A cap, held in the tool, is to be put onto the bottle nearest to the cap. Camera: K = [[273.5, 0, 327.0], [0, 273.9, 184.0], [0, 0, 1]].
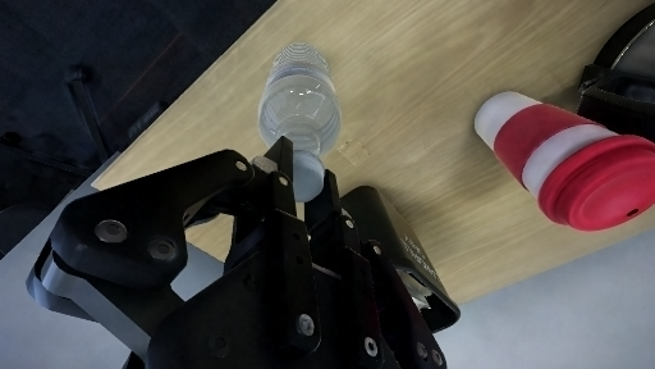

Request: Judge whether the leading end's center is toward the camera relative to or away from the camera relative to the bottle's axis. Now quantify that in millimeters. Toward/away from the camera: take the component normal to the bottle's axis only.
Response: Away, 0.3 mm

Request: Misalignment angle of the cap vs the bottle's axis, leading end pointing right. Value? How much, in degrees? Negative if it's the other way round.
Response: 2
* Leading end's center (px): (299, 171)
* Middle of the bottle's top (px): (299, 148)
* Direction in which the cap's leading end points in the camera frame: [-0.03, -0.65, 0.76]
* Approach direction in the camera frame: [-0.07, -0.60, 0.80]
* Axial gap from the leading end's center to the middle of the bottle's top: 26.0 mm
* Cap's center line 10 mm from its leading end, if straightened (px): (299, 181)
